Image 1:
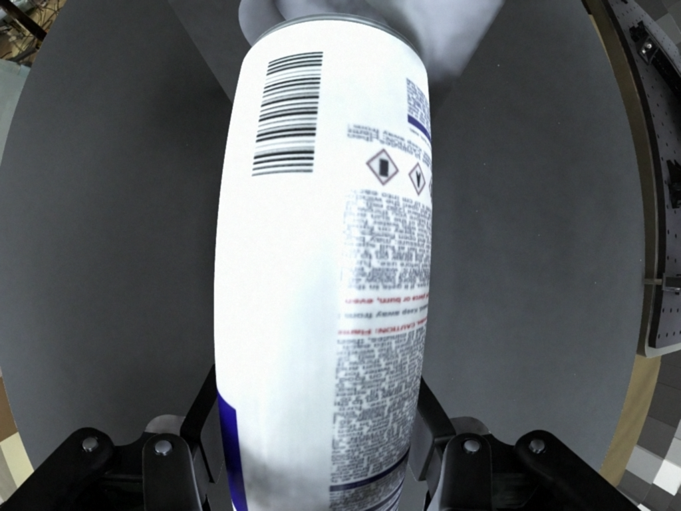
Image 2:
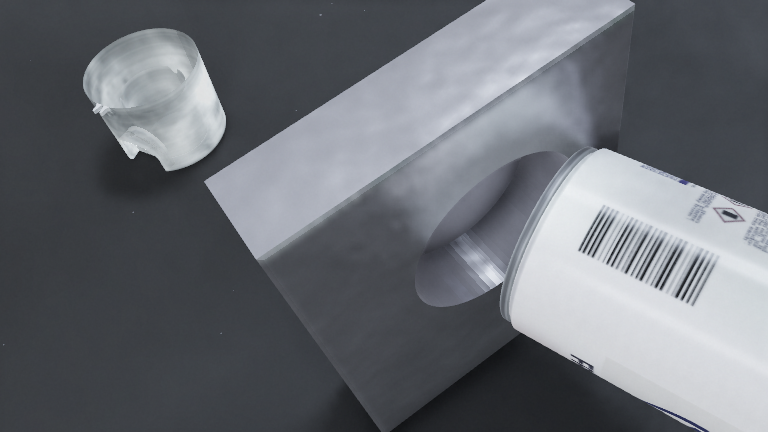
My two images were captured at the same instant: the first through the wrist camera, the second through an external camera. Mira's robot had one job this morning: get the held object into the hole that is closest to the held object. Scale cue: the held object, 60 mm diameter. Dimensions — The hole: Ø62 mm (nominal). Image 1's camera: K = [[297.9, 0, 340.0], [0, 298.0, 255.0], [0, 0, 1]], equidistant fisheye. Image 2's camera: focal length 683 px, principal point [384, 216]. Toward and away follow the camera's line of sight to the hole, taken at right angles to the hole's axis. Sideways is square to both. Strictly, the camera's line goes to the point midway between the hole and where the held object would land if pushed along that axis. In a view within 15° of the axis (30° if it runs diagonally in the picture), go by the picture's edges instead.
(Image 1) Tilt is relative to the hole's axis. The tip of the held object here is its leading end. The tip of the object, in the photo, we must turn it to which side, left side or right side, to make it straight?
right
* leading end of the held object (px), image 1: [334, 72]
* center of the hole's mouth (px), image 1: [314, 44]
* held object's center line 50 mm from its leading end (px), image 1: [324, 219]
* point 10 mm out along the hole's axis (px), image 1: [302, 63]
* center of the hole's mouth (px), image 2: [497, 233]
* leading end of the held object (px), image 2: [548, 234]
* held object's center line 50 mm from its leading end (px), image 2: [714, 314]
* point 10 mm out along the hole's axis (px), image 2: [518, 255]
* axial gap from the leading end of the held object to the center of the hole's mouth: 9.9 mm
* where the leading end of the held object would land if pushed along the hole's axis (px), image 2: [526, 213]
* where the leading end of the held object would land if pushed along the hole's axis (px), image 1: [345, 53]
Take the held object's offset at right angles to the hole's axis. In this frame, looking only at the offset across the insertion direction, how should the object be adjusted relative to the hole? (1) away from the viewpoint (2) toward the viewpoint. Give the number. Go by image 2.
2
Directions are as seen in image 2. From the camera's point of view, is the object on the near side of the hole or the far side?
The far side.
